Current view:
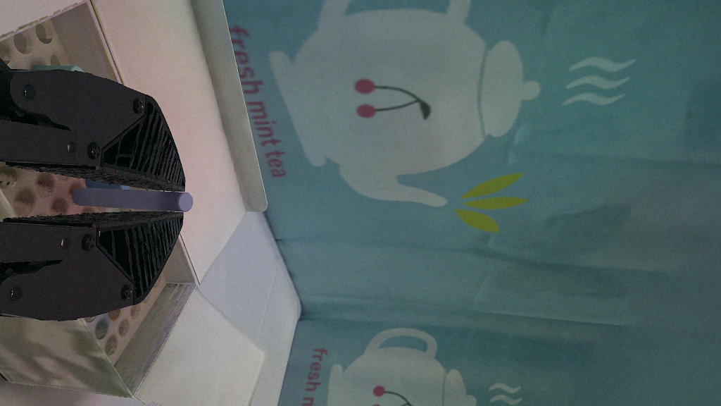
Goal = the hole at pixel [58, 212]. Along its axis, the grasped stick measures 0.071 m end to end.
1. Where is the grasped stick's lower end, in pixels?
x=81, y=196

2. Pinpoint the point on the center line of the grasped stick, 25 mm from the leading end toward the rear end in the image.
x=114, y=198

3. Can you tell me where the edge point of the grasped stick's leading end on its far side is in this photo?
x=90, y=197

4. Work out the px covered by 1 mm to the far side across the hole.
1.8

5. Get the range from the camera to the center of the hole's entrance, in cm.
25.2 cm

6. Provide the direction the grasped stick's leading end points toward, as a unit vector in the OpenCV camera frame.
[-0.88, -0.04, 0.48]

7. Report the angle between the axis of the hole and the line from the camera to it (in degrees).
48°

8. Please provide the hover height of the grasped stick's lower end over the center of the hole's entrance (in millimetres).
2.6 mm

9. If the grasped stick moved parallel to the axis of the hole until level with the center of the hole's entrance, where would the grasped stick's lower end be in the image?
x=76, y=196

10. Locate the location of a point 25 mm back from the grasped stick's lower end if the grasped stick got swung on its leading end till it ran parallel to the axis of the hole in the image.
x=129, y=199

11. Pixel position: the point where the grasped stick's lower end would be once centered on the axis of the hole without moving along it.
x=63, y=212

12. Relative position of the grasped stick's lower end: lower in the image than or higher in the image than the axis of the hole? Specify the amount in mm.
higher, 7.9 mm

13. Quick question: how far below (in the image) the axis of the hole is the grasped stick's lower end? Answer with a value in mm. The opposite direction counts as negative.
-7.9

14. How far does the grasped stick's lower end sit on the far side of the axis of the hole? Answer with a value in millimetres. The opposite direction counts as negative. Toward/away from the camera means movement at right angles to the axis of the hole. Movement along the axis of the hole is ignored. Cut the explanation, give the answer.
9.6

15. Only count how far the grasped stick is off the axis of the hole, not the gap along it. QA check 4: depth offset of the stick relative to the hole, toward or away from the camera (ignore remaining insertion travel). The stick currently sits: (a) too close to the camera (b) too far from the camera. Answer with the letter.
b

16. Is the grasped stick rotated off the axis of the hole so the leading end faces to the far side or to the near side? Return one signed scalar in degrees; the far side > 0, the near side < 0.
20

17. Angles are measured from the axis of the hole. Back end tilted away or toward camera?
toward
